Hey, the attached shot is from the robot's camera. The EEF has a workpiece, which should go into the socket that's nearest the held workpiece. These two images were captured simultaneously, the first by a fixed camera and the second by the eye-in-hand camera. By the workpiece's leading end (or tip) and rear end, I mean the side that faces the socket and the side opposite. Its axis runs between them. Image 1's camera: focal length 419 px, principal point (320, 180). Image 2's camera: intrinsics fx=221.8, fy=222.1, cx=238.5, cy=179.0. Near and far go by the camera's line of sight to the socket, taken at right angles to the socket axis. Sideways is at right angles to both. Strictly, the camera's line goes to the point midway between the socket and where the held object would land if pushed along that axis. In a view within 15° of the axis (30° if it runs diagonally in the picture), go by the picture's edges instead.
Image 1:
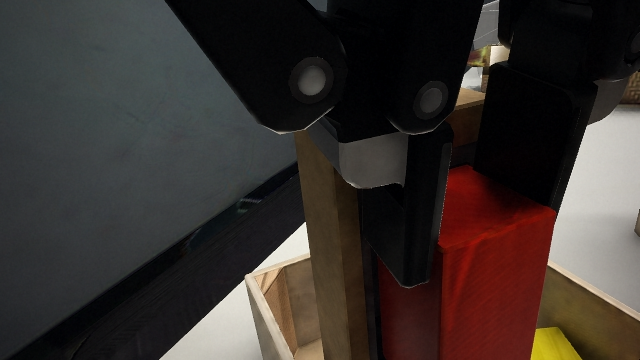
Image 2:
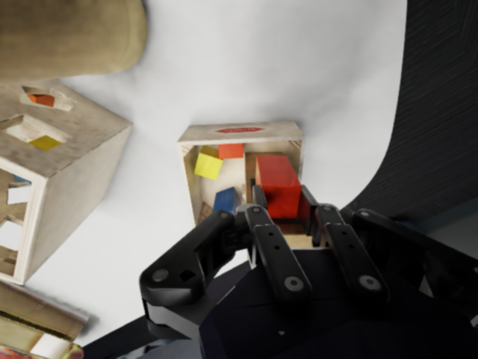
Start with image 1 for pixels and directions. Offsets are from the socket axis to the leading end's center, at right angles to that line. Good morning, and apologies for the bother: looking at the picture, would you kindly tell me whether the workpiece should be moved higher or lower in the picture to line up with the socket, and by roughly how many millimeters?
Lower, by 0.8 mm

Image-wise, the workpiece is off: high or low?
High

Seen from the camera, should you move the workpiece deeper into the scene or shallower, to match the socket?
Deeper

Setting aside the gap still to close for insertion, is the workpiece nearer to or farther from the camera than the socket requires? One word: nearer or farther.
nearer

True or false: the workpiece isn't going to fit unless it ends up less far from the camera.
False

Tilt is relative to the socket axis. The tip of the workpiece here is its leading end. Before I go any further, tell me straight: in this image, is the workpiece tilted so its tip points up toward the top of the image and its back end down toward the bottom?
Yes

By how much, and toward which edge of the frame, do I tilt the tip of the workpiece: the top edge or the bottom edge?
2° toward the bottom edge

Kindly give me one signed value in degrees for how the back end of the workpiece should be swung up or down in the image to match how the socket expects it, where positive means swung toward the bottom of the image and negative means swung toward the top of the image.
-2°
